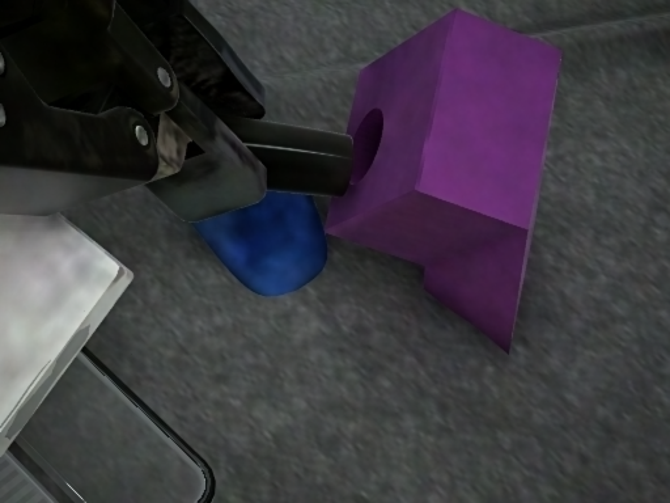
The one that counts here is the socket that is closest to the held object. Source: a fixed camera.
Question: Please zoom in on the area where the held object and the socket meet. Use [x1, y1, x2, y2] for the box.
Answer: [200, 60, 440, 300]
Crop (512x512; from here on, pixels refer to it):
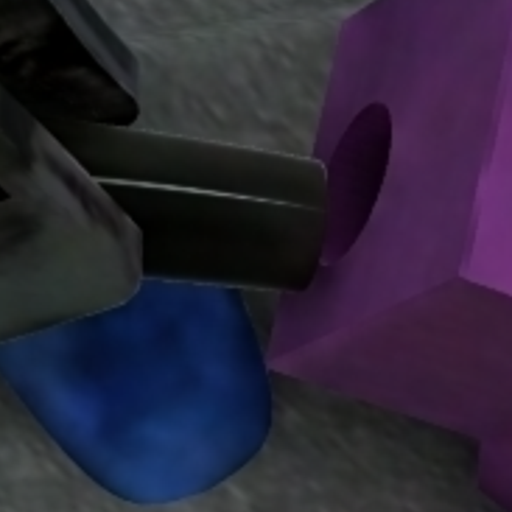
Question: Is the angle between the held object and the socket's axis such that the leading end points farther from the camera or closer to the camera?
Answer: Closer
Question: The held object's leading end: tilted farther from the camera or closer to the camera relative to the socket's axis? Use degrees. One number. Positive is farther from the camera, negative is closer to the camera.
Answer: -5.4
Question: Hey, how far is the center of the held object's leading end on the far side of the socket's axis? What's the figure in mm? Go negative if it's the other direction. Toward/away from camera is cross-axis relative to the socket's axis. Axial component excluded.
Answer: 3.1
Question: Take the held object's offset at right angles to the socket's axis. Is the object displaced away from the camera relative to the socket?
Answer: Yes
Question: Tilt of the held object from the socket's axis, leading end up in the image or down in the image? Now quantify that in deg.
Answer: 11.4° up
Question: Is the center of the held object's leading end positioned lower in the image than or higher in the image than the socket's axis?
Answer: Lower
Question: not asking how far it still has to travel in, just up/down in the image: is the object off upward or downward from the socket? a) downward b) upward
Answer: a
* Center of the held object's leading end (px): (311, 226)
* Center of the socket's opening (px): (351, 183)
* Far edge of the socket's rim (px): (324, 174)
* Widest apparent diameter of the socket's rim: 172 px
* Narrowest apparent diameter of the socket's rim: 57 px
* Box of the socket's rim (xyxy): [312, 102, 391, 265]
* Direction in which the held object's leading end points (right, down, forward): [0.97, 0.12, 0.23]
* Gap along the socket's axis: 1.5 mm
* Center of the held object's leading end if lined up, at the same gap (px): (338, 179)
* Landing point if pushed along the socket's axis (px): (324, 231)
